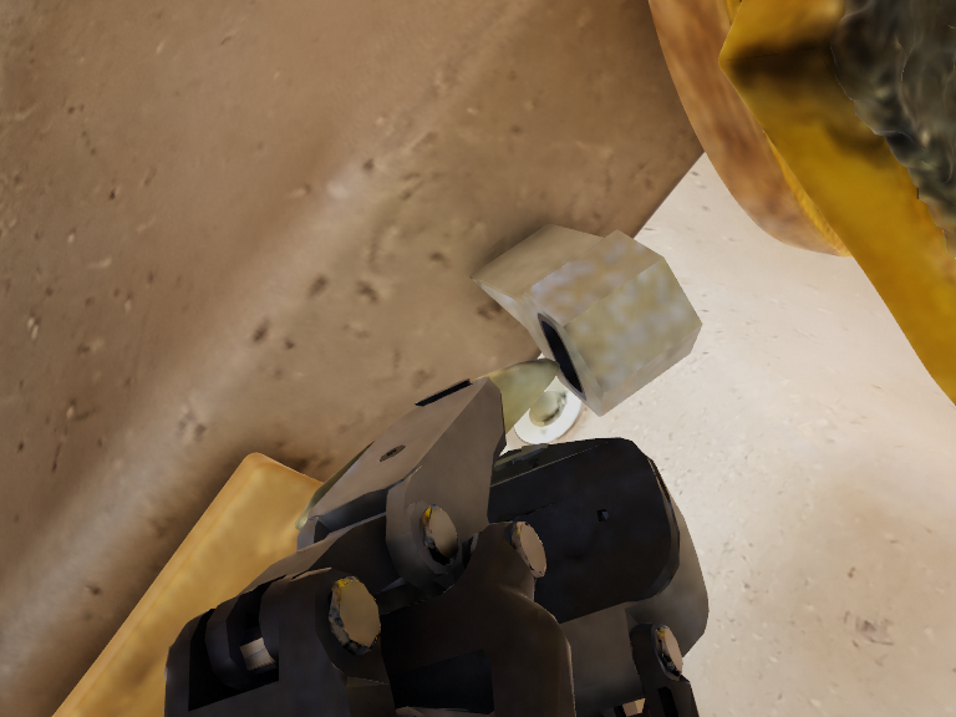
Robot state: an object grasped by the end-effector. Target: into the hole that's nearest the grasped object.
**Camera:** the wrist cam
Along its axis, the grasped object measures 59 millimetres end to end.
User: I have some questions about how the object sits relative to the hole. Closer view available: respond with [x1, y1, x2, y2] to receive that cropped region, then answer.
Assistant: [480, 300, 610, 430]
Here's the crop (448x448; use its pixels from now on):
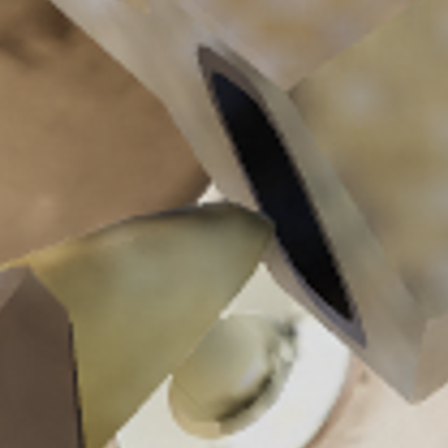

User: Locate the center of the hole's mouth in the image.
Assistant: [280, 195]

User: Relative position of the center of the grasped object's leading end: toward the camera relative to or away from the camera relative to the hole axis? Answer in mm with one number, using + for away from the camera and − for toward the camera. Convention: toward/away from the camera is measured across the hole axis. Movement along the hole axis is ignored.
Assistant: 2.4

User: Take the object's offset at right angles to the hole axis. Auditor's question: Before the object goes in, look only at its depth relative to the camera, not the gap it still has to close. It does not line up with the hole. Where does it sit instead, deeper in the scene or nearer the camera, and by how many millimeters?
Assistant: Deeper in the scene, 2.4 mm

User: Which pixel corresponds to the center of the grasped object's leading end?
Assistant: [268, 213]

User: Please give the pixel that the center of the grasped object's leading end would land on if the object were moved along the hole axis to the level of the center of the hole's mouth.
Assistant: [276, 207]

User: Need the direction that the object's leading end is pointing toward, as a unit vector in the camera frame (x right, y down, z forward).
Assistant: [0.82, -0.55, 0.15]

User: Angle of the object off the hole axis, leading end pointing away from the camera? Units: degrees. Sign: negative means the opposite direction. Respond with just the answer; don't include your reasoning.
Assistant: -1

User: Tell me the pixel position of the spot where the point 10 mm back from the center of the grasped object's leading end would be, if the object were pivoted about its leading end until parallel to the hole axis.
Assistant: [126, 311]

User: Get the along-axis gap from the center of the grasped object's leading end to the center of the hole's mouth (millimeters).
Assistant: 0.6

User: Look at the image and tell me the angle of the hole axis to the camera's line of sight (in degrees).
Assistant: 76

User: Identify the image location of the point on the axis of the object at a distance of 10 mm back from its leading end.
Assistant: [124, 310]
